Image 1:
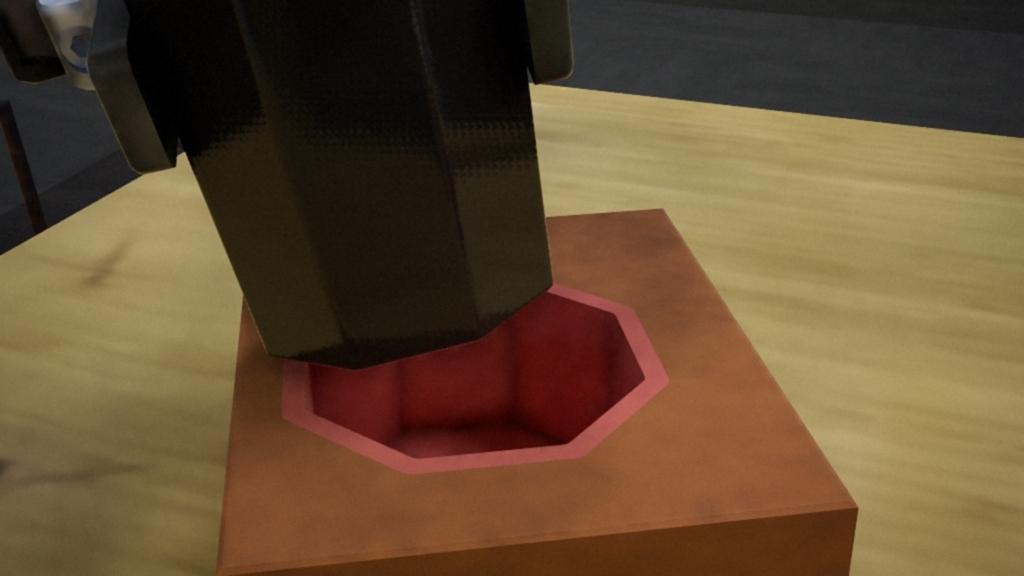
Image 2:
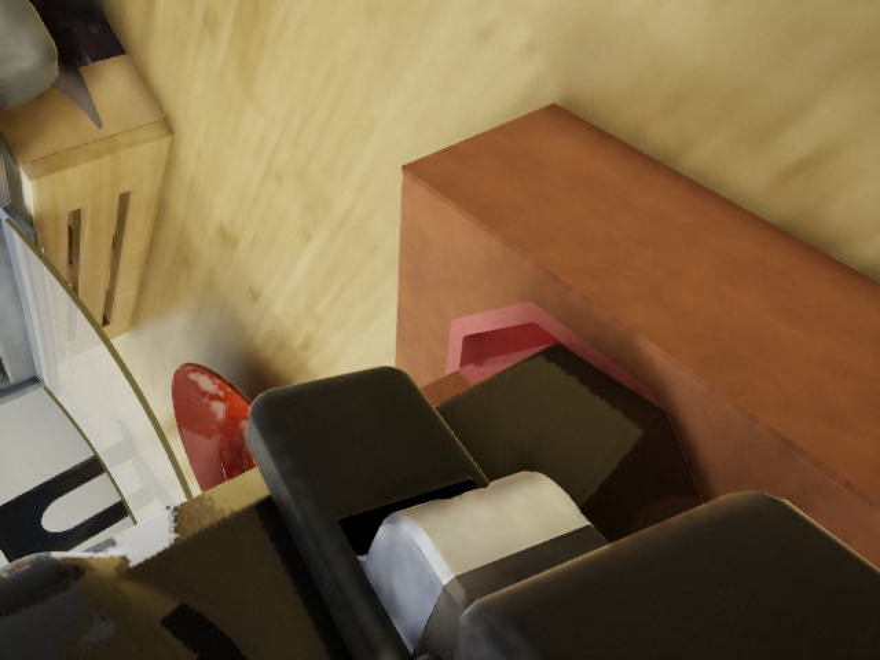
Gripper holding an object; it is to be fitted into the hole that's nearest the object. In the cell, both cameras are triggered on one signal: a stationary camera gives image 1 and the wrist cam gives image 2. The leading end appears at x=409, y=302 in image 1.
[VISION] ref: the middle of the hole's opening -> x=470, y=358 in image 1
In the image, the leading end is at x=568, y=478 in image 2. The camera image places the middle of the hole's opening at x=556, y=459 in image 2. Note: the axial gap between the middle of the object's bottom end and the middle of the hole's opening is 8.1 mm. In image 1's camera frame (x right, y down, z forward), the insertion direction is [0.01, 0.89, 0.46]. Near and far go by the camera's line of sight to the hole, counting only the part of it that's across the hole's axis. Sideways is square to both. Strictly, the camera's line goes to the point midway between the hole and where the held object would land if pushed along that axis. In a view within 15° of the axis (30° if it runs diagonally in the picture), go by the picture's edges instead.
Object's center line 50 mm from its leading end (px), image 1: x=338, y=27
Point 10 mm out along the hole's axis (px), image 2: x=521, y=486
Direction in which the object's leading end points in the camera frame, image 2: [0.65, -0.36, 0.67]
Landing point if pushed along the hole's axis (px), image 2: x=597, y=456
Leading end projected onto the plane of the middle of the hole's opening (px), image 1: x=411, y=341
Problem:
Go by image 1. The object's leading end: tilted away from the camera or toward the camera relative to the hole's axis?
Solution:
Toward
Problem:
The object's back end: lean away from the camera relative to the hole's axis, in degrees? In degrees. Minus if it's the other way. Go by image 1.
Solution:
6
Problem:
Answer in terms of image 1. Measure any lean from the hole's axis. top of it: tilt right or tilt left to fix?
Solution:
right
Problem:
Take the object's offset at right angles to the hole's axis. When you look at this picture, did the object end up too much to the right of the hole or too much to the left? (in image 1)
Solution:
left
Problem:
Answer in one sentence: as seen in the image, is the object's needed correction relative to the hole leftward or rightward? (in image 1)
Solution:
Its needed correction is rightward.
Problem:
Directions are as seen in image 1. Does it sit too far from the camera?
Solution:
Yes.
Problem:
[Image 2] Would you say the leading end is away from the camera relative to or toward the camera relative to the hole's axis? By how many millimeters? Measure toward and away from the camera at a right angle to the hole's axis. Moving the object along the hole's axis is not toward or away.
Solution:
Toward, 12 mm
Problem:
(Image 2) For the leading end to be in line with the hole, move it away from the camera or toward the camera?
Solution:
Away
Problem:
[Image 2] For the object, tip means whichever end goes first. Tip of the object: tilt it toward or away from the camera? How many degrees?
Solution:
Toward, 12°
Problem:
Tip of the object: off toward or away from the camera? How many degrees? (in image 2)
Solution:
Away, 12°
